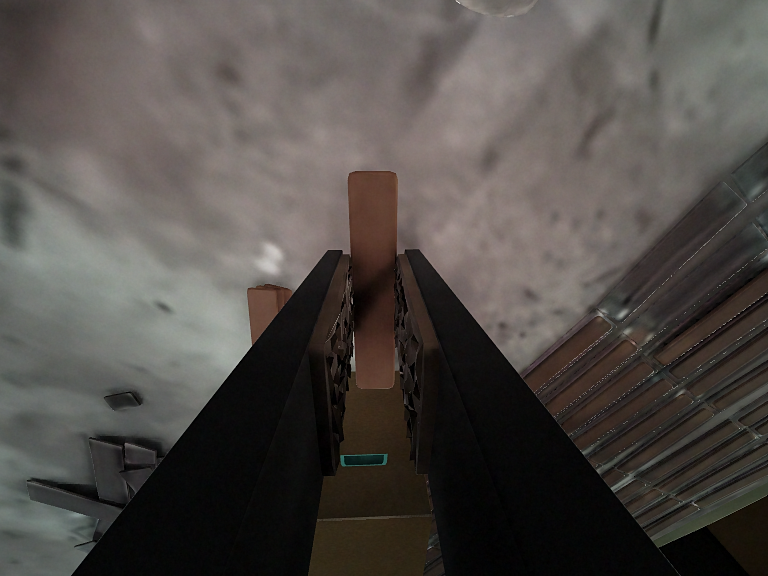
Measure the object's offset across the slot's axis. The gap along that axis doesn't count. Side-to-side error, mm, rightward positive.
3.9 mm

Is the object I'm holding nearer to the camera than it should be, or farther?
It's farther than it should be.

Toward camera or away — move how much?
1.4 mm toward the camera.

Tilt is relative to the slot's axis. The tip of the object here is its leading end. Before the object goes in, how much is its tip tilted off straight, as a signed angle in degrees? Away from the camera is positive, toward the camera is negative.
-4°
